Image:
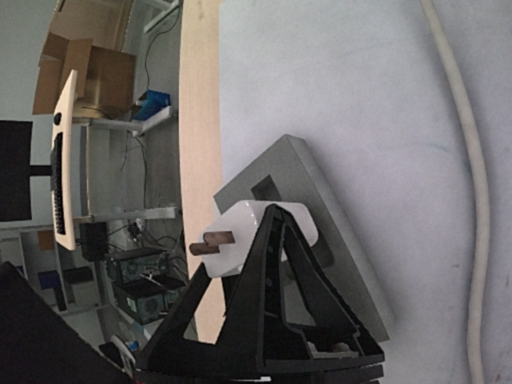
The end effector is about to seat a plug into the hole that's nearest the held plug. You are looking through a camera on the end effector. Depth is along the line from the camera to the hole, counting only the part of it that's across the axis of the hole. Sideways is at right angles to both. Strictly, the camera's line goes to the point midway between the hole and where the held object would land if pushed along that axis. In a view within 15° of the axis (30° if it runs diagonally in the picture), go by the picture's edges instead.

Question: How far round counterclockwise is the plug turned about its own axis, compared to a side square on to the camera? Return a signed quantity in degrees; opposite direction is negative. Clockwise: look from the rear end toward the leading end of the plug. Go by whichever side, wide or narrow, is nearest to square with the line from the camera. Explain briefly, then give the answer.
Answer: Across its leading end, its midline runs from (277, 218) to (293, 255)
Square to the camera, that would run from (283, 216) to (287, 257)
So it's rolled about 20° counterclockwise
Final answer: +20
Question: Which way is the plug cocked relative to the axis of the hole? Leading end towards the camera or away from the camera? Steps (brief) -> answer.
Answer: Leading end at (285, 236)
50 mm back along its center line: (223, 242)
If it were straight, that would be at (229, 254)
The difference has a component of 2.3 px away from the camera
At about 1.41 px/mm, that's 2.3 / 1.41 = 1.6 mm
Its rear end leans asin(1.6 / 50) = 2° that way, so its leading end points towards the camera
Final answer: Towards
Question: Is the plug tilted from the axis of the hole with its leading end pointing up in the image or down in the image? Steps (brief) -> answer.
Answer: Leading end at (285, 236)
50 mm back along its center line: (223, 242)
If it were straight, that would be at (229, 254)
The difference has a component of 13.2 px up in the image
At about 2.05 px/mm, that's 13.2 / 2.05 = 6.4 mm
Its rear end leans asin(6.4 / 50) = 7° that way, so its leading end points down in the image
Final answer: Down
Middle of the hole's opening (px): (297, 259)
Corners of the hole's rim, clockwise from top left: (263, 253), (317, 223), (338, 264), (279, 289)
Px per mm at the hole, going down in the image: 1.5
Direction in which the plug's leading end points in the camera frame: [0.69, 0.07, 0.72]
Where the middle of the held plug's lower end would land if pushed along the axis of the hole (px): (290, 235)
